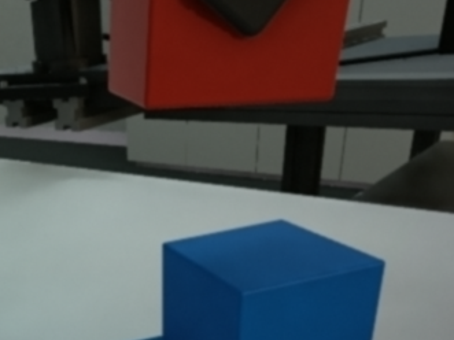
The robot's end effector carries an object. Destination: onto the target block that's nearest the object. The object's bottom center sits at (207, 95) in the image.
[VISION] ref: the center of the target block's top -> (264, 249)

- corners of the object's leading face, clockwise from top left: (107, 91), (255, 84), (333, 100), (144, 109)
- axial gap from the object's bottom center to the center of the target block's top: 30 mm
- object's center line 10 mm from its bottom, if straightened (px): (209, 32)
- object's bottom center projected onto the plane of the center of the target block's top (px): (202, 258)
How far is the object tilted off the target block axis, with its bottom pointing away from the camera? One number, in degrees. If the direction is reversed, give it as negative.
-2
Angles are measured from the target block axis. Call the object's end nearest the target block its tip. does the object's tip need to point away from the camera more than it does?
yes
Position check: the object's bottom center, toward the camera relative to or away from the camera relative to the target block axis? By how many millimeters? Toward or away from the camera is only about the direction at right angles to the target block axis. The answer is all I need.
5 mm toward
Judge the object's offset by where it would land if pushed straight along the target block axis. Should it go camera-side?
No.
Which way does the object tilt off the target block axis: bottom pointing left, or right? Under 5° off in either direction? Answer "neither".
neither
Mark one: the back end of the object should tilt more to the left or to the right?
left
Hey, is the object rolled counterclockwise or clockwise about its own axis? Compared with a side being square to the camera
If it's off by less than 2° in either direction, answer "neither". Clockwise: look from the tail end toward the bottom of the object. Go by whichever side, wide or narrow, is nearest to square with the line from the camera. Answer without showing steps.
counterclockwise
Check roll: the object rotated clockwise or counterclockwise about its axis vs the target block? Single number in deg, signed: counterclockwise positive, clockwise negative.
-11
